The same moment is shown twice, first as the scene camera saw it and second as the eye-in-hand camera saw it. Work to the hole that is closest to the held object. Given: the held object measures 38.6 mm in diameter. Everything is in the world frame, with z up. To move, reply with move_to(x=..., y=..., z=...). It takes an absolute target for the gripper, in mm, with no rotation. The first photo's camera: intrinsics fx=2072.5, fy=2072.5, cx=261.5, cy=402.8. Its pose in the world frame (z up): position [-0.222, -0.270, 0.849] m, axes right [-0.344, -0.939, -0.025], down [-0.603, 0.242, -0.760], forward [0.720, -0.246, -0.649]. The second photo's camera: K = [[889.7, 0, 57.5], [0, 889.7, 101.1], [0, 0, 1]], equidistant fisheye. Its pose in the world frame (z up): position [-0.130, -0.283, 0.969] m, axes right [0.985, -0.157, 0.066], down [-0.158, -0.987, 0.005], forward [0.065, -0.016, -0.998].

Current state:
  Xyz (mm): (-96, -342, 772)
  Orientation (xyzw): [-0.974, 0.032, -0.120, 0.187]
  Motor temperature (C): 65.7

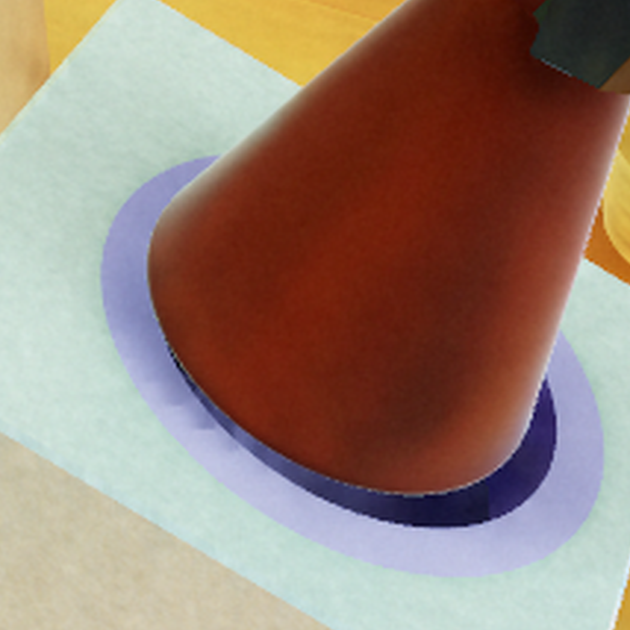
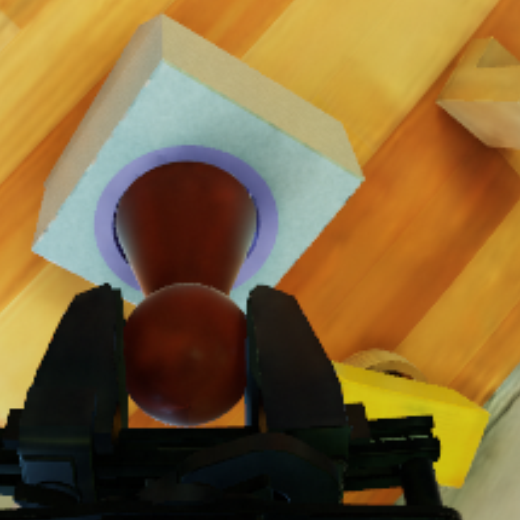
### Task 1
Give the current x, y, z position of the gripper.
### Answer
(-96, -342, 772)
